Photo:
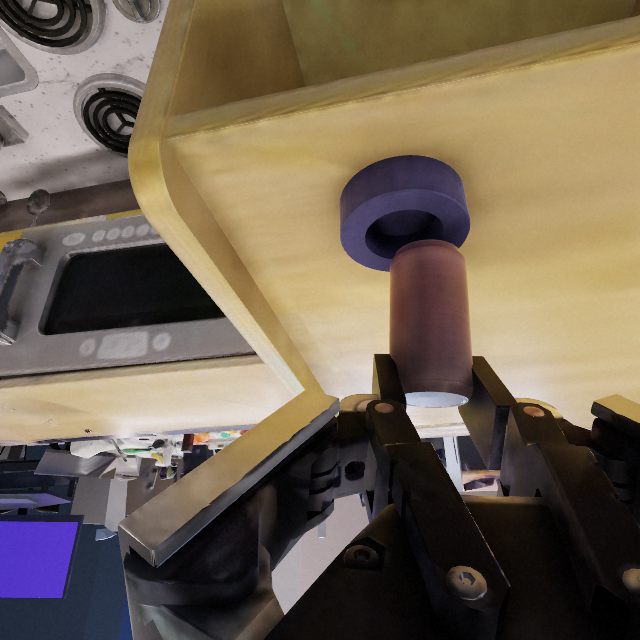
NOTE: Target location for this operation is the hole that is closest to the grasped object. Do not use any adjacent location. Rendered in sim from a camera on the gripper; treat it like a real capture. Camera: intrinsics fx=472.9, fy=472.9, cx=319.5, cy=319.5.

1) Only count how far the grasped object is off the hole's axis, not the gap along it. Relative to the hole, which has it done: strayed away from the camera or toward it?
away

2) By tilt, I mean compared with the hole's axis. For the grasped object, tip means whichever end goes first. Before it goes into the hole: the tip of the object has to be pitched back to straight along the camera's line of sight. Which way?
Away from the lens

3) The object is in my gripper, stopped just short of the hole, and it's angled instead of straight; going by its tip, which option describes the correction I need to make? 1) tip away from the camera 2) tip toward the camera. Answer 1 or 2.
1

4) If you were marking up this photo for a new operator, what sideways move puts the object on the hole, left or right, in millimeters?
Left, 7 mm

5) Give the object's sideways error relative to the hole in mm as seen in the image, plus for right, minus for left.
+7 mm

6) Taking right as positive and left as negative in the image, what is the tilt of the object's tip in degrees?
4.8°

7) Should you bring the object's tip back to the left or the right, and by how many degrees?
The left, 4.8°

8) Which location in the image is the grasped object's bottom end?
(427, 256)

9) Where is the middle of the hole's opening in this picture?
(404, 236)

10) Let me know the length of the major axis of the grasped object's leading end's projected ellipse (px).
68

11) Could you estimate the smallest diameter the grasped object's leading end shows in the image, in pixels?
34

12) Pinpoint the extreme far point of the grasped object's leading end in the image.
(428, 272)

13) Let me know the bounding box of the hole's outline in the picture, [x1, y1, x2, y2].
[364, 209, 444, 259]

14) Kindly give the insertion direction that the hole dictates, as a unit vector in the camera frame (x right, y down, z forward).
[0.00, -0.88, 0.48]

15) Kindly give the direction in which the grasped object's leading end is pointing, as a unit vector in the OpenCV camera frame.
[0.06, -0.92, 0.38]

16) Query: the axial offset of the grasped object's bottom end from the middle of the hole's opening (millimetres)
4

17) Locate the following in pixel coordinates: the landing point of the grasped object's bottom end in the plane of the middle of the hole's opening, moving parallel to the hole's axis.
(426, 247)

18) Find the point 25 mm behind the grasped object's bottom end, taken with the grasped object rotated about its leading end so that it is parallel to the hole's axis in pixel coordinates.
(434, 315)

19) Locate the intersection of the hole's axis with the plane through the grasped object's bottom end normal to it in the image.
(405, 245)

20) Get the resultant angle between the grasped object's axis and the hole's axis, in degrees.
7.1
